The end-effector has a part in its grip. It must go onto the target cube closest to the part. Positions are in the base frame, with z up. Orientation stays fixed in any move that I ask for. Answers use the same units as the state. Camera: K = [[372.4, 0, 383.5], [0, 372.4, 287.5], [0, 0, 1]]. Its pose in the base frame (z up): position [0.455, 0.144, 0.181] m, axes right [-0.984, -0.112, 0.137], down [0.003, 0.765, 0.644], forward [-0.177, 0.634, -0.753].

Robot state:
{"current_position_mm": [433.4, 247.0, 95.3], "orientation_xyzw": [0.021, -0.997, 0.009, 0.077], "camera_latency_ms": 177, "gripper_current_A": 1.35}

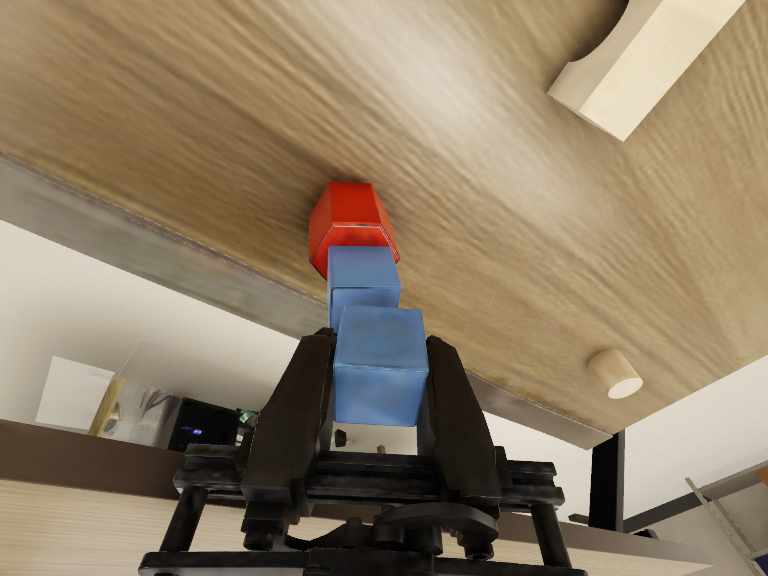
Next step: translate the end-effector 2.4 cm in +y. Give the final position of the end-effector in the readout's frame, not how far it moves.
[433.4, 271.0, 95.3]
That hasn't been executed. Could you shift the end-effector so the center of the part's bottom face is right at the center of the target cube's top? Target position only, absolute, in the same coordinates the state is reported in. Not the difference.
[438.3, 247.3, 82.6]
